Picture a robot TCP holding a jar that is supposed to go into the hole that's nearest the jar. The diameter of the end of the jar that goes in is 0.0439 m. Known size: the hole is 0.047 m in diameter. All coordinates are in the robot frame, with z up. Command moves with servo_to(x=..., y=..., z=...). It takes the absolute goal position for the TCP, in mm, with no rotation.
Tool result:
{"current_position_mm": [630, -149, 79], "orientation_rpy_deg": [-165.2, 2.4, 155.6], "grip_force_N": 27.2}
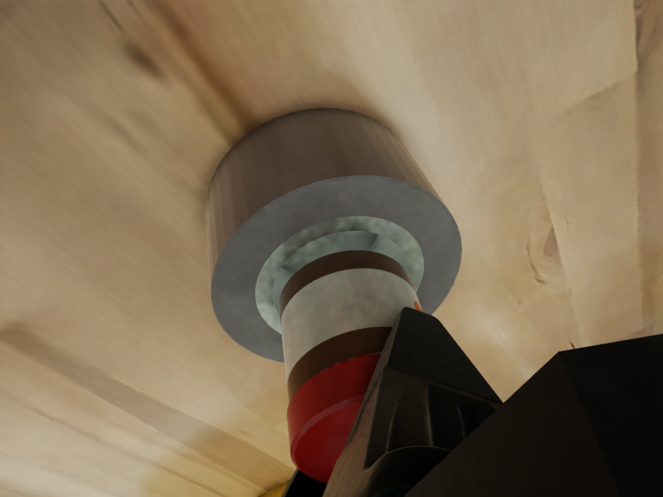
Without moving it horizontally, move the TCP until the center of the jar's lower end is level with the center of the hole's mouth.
servo_to(x=630, y=-149, z=73)
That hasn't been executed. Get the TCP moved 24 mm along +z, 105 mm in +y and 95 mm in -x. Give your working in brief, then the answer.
Now at [630, -149, 79]
Move by [-95, 105, 24]
x: 630 - 95 = 535
y: -149 + 105 = -44
z: 79 + 24 = 103
=> servo_to(x=535, y=-44, z=103)
